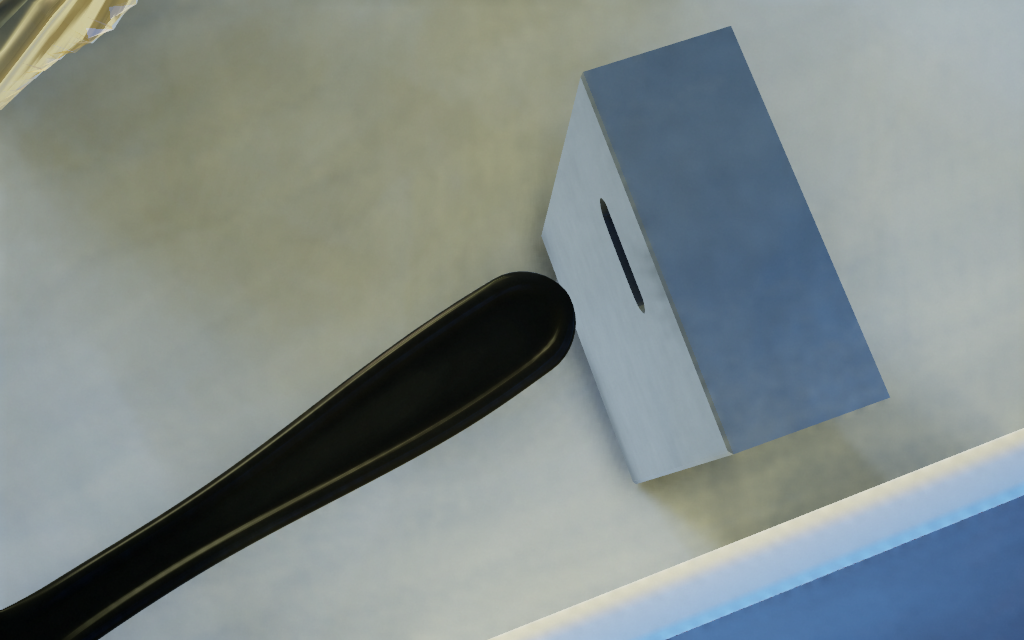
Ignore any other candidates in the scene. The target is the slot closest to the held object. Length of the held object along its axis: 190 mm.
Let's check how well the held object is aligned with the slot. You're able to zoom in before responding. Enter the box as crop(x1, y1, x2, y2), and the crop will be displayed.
crop(70, 0, 690, 620)
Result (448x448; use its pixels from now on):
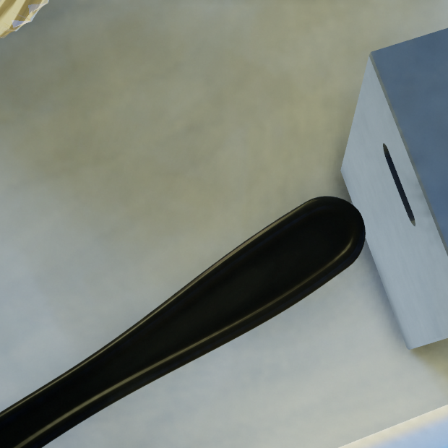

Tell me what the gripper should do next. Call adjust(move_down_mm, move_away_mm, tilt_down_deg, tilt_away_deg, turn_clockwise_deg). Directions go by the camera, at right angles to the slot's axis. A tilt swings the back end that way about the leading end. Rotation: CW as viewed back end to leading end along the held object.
adjust(-3.2, -3.4, -15, -2, 0)
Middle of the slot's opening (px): (398, 184)
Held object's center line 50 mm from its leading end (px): (187, 326)
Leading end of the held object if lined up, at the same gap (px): (357, 198)
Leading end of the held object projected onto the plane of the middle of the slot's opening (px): (399, 198)
